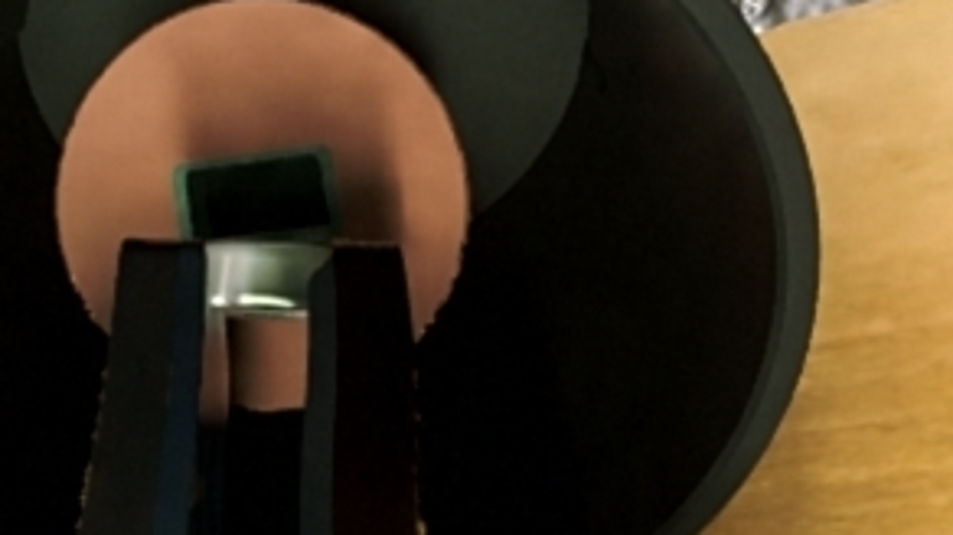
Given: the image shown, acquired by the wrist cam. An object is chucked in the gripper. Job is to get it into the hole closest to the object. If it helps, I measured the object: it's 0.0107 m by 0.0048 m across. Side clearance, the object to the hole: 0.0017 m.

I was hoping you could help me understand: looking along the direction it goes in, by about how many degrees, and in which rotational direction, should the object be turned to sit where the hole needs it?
9.8° counterclockwise

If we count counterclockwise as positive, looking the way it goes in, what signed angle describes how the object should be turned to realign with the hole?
9.8°

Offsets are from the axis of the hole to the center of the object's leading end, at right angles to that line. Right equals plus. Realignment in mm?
-3 mm

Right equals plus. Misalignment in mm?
3 mm

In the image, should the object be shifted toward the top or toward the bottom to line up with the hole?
Toward the top

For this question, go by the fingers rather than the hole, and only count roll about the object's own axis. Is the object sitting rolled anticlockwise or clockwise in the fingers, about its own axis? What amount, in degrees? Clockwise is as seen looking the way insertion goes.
Clockwise, 2.5°

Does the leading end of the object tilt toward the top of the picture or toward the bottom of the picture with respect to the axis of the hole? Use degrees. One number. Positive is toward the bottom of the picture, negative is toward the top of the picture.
+10.8

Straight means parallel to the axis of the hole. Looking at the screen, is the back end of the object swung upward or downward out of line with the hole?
upward

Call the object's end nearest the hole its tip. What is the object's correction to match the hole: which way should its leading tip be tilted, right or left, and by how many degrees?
Right, 2.6 degrees

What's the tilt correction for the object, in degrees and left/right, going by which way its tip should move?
2.6° right

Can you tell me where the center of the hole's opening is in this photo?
(256, 201)

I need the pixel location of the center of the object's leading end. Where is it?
(279, 295)

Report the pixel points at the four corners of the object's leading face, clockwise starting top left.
(232, 267), (328, 271), (326, 323), (230, 318)

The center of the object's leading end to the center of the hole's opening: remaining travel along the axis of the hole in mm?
Unclear from nearly end-on: about 0 to 12 mm. A look from the side would help.

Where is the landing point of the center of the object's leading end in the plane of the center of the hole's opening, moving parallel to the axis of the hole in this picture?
(284, 287)
